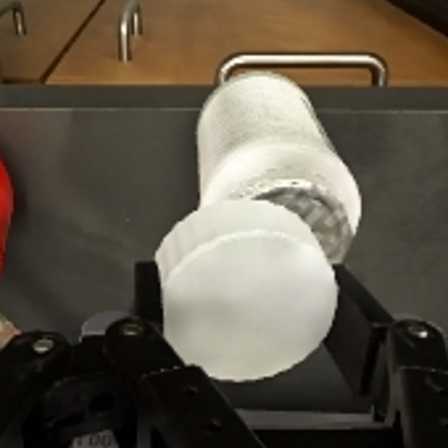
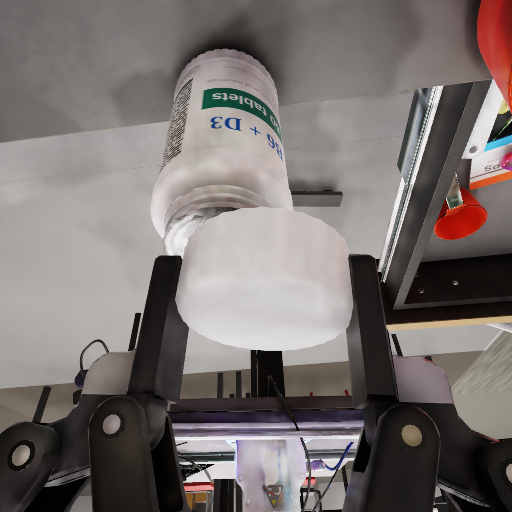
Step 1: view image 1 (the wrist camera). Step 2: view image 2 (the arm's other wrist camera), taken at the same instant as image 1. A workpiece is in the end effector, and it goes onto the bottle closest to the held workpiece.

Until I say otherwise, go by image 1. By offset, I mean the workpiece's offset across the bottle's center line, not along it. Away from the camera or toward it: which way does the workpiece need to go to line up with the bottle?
toward
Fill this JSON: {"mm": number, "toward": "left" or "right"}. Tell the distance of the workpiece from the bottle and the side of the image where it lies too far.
{"mm": 16.4, "toward": "left"}
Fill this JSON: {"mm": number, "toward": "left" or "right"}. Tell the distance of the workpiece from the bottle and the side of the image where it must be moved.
{"mm": 16.4, "toward": "right"}
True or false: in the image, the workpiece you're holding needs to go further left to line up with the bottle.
False
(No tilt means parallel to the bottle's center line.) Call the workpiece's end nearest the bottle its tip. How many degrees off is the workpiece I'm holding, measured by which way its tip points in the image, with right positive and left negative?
-6°
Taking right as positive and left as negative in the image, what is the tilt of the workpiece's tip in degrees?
-6°
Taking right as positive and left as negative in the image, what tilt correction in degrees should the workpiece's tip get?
6°
